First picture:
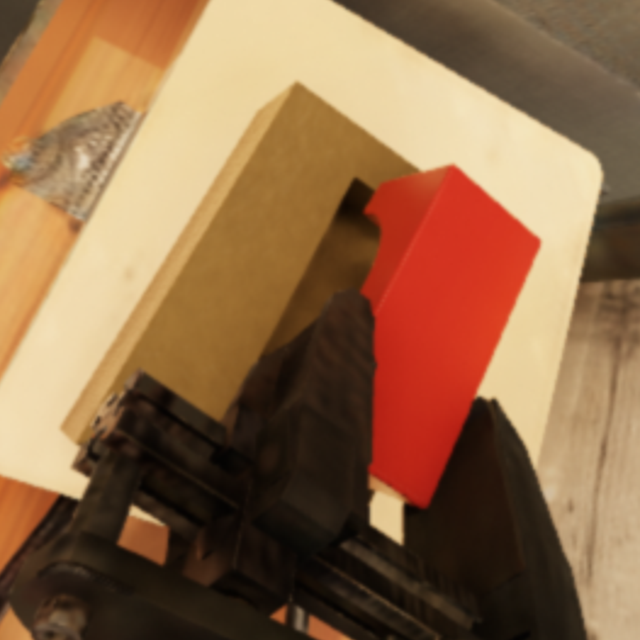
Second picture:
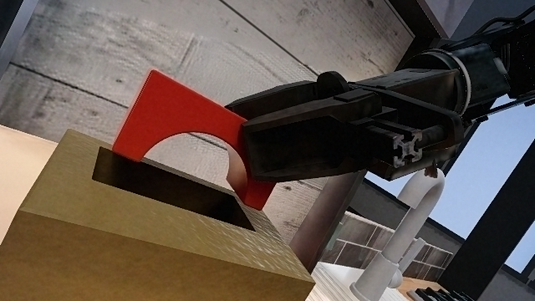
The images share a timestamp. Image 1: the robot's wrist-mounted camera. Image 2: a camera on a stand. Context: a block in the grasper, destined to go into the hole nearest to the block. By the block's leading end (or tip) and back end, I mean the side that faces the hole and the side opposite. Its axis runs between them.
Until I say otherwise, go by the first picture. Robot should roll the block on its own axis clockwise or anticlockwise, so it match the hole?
anticlockwise

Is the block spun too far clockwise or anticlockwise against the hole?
clockwise

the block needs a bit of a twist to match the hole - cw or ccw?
ccw

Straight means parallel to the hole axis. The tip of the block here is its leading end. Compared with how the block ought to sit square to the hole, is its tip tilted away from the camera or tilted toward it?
Toward it

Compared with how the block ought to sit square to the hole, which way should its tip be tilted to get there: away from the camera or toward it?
Away from the camera

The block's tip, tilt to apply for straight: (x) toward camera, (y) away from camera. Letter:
y

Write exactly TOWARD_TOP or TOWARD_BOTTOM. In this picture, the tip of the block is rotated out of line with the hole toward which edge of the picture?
TOWARD_TOP
